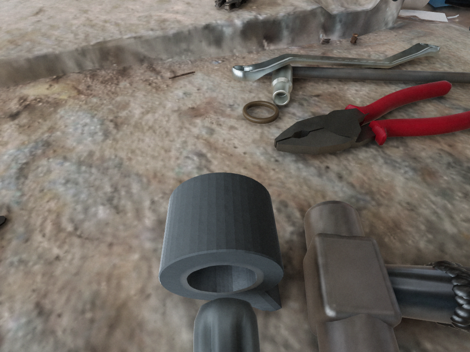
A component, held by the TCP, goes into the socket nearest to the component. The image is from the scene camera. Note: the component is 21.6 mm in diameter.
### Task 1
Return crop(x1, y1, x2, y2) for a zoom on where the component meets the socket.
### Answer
crop(150, 192, 310, 352)
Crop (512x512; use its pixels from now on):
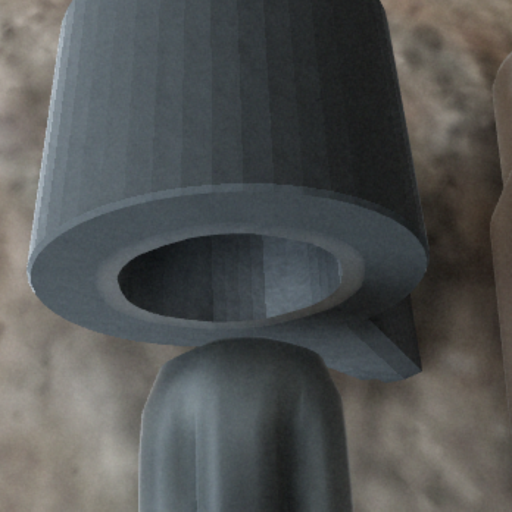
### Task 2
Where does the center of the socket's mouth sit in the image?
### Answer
(231, 282)
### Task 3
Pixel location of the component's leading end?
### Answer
(240, 351)
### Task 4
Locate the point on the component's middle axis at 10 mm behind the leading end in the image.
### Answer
(245, 454)
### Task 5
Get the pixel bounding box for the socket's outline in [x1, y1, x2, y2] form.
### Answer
[116, 233, 342, 322]
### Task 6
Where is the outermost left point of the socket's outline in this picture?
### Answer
(116, 287)
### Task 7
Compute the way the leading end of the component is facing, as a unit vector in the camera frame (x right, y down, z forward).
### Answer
[-0.07, -0.72, 0.69]
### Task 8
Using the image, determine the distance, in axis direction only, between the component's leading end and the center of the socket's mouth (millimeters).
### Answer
6.8 mm
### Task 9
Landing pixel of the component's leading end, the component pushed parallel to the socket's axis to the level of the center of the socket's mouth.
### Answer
(238, 290)
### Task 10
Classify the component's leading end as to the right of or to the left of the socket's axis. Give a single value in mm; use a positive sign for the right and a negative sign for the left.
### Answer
0.8
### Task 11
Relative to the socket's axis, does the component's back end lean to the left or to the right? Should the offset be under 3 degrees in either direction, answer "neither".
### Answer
neither
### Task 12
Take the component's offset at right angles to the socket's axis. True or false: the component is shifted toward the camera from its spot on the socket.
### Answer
False
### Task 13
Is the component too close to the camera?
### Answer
No.
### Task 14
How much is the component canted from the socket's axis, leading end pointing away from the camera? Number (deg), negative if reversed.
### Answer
1
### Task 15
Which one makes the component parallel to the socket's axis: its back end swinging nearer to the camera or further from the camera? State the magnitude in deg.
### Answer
further, 1 degree
